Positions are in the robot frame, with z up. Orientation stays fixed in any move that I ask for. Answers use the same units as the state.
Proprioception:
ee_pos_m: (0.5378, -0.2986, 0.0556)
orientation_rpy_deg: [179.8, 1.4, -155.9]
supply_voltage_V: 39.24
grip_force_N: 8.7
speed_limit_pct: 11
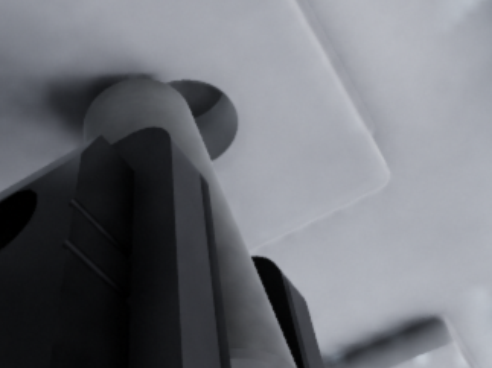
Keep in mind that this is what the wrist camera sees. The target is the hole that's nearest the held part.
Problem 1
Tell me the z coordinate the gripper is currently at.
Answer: 0.0556 m
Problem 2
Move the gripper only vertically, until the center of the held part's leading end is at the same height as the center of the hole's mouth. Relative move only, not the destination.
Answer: (0.0000, 0.0000, -0.0021)
